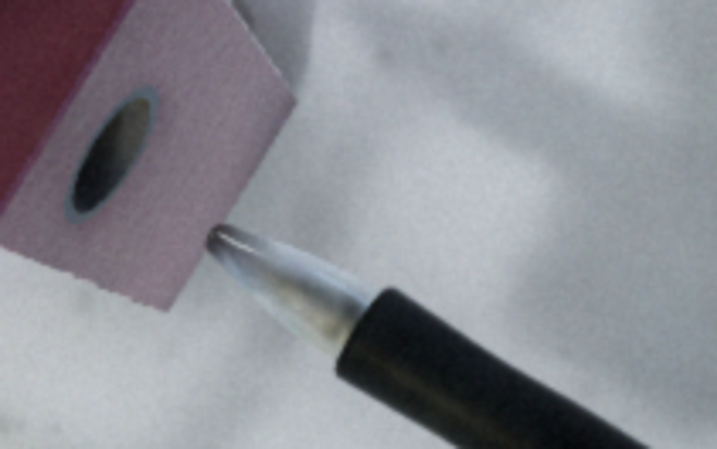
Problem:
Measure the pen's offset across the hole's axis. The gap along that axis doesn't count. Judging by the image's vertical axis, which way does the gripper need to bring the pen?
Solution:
Up

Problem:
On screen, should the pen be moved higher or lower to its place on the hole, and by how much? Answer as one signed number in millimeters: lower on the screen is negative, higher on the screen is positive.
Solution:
+1.6 mm

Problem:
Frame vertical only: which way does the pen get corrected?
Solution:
Toward the top

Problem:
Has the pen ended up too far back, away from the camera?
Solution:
Yes

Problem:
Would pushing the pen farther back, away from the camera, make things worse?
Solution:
Yes
